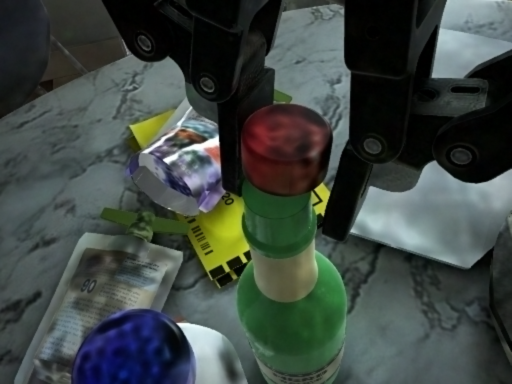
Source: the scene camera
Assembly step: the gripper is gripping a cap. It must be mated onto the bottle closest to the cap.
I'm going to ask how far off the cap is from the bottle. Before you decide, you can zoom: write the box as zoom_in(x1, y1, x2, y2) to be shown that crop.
zoom_in(190, 70, 370, 250)
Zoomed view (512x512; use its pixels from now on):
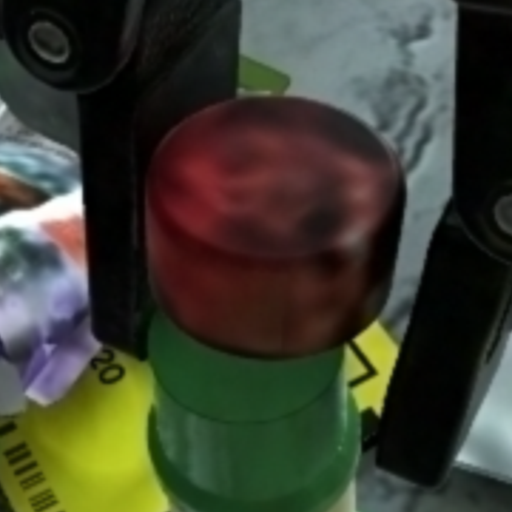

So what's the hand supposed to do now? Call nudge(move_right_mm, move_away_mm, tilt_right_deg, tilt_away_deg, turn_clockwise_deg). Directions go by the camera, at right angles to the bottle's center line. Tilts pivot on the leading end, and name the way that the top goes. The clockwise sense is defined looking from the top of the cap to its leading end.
nudge(-2.8, -0.5, -3, -7, 0)

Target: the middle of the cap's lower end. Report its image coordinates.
[270, 268]

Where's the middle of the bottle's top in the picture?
[246, 337]

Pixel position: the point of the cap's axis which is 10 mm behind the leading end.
[273, 194]

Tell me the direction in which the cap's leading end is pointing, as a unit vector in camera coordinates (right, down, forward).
[0.01, 0.65, 0.76]

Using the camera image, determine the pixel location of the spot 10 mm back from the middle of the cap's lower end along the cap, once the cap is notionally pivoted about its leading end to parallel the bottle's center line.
[268, 204]

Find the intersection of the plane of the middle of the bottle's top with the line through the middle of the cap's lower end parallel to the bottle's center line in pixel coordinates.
[271, 332]
